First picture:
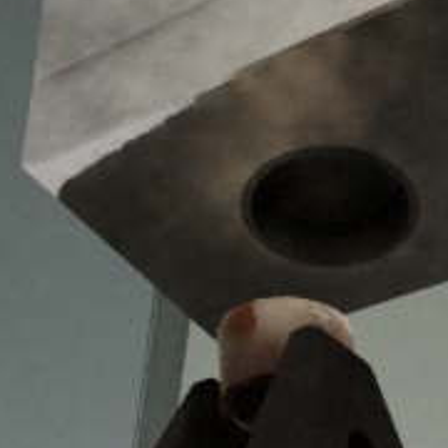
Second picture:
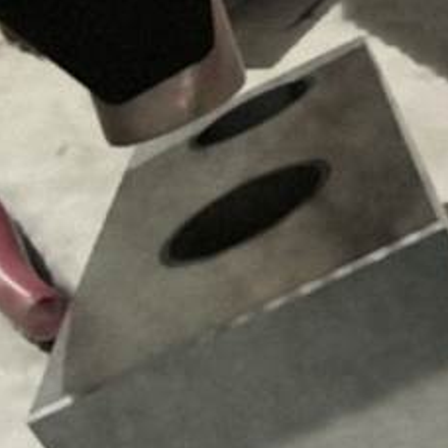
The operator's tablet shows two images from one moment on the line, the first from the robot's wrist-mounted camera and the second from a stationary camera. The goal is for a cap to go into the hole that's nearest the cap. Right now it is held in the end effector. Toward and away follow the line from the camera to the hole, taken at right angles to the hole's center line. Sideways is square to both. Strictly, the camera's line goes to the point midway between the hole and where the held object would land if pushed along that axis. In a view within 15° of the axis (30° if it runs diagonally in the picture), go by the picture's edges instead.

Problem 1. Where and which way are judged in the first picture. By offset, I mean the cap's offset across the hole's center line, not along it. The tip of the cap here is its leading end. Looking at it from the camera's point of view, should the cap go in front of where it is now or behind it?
front

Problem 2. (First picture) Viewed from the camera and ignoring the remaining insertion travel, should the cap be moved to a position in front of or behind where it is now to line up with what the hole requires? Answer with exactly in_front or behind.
in_front

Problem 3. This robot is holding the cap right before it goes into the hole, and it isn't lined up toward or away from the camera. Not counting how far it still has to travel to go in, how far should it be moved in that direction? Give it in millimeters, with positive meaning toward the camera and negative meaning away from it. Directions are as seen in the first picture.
+4 mm

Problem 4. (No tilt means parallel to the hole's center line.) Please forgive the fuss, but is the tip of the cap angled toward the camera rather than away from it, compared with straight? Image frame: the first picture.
Yes

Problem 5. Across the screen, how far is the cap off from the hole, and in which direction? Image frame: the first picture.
7 mm to the left
